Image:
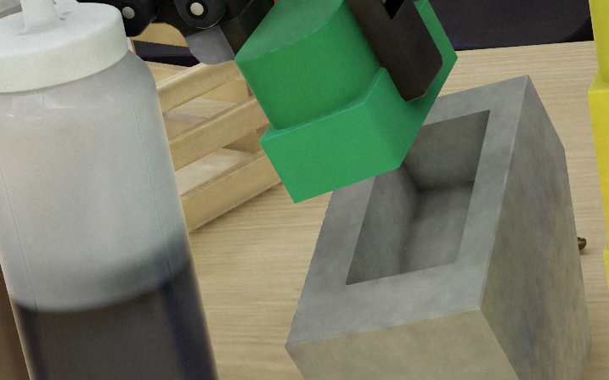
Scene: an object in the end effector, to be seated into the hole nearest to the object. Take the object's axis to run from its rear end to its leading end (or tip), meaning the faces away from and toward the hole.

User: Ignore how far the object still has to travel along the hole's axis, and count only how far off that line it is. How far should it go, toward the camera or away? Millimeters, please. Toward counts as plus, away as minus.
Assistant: -15.0 mm
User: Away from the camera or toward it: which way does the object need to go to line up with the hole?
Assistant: away
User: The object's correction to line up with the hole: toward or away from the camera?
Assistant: Away
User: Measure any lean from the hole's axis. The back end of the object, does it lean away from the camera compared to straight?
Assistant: Yes
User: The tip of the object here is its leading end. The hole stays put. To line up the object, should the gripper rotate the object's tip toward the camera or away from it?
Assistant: Rotate the tip 13° away from the camera.
